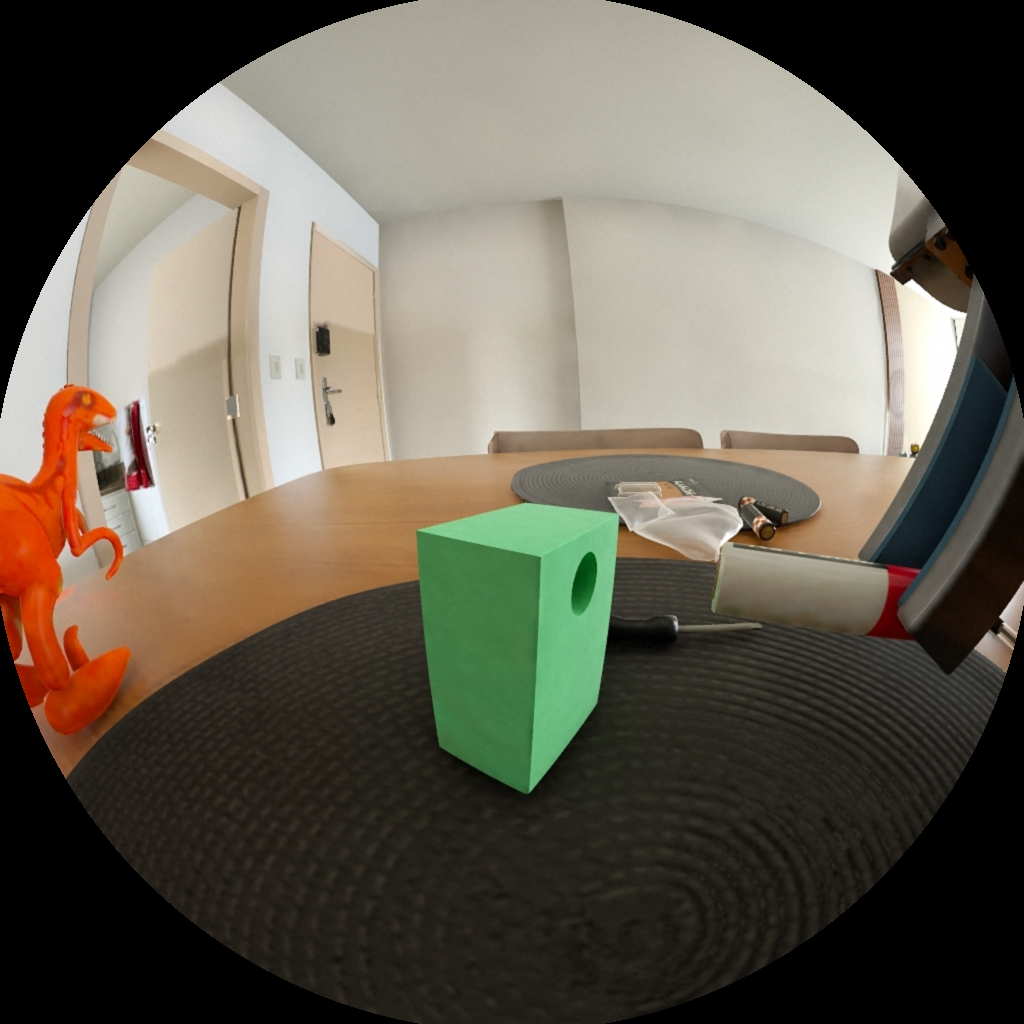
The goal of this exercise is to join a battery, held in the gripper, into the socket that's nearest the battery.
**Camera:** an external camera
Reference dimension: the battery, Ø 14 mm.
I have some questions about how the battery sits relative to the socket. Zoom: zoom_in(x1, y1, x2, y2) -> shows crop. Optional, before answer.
zoom_in(430, 320, 890, 780)
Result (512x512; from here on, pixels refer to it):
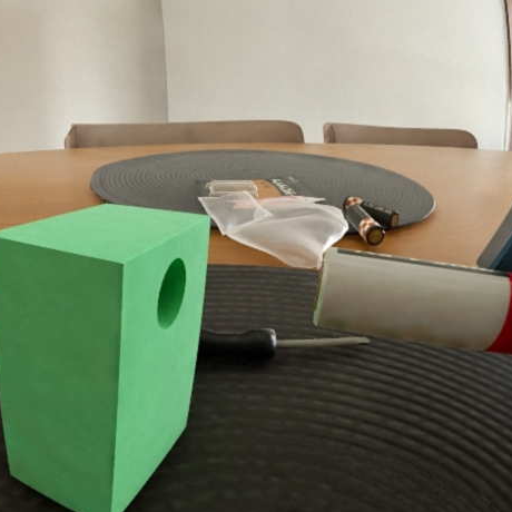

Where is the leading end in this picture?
[318, 285]

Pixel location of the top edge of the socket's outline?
[180, 257]

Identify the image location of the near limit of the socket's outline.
[159, 292]

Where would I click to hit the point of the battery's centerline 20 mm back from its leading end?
[421, 301]

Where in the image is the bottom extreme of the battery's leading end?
[310, 325]

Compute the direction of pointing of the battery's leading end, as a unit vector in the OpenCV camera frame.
[-0.83, -0.12, 0.54]

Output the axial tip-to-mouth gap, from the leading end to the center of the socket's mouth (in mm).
28.1

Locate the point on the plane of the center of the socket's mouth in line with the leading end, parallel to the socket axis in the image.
[174, 261]

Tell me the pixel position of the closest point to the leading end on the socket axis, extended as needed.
[311, 320]

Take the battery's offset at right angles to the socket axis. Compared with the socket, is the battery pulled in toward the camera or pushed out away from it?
Pulled in

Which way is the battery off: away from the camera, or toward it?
toward
